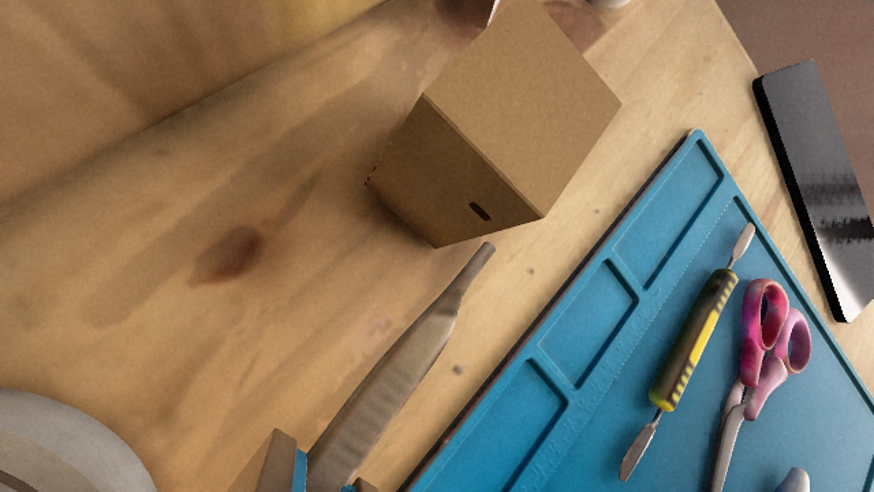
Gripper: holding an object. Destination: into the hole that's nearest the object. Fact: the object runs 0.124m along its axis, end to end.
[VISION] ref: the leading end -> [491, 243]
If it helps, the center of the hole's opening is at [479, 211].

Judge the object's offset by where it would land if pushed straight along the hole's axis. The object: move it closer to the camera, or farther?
Closer

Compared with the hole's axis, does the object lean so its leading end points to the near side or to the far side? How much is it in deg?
7° to the near side

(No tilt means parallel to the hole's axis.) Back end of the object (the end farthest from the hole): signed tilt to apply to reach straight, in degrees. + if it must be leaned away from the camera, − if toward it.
-7°

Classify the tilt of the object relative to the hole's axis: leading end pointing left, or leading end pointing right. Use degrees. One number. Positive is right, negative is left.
0

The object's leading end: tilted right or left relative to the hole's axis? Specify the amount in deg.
0°
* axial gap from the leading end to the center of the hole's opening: 4 mm
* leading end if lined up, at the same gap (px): [471, 222]
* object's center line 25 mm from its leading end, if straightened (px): [432, 325]
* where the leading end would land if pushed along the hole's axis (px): [499, 232]
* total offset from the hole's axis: 8 mm
